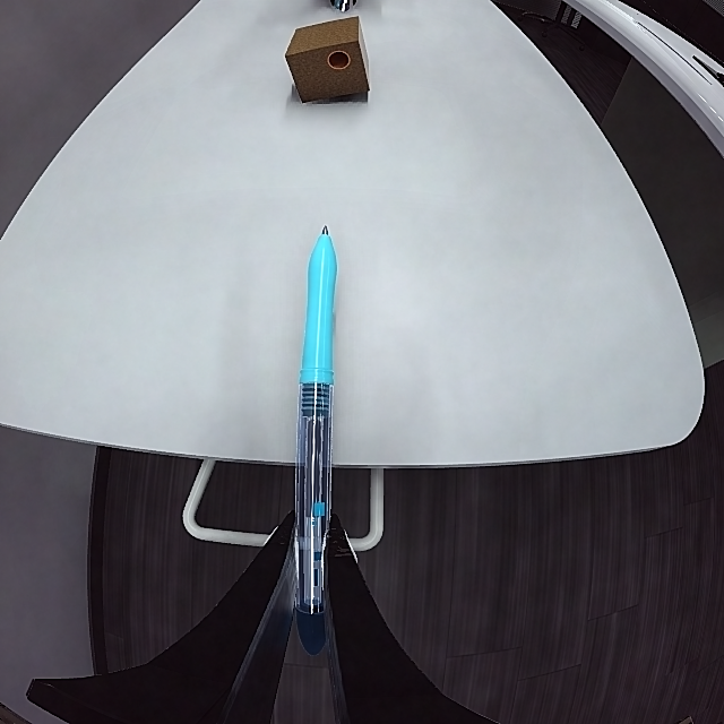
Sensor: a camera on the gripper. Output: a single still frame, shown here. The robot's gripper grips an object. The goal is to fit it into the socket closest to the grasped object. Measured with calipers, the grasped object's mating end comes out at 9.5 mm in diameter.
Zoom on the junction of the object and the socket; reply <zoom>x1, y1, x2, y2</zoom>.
<zoom>170, 20, 510, 360</zoom>
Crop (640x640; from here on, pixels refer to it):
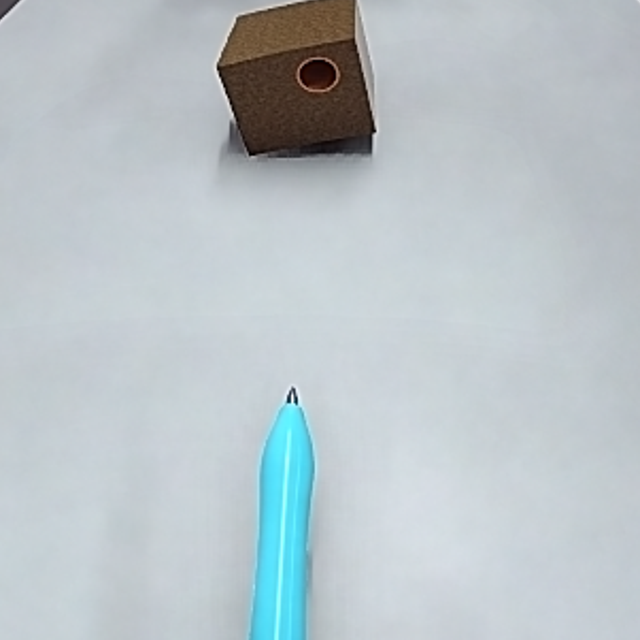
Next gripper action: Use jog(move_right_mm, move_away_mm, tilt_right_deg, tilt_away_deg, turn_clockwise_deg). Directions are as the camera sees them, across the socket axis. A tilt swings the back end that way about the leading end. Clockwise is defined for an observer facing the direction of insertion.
jog(-0.5, 0.0, 1, -8, 0)
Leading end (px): (293, 386)
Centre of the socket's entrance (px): (318, 75)
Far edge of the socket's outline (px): (316, 90)
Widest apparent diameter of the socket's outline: 37 px
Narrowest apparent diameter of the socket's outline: 31 px
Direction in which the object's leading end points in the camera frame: [0.02, -0.98, 0.21]
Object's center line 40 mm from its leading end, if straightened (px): (282, 584)
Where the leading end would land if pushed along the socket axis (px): (319, 75)
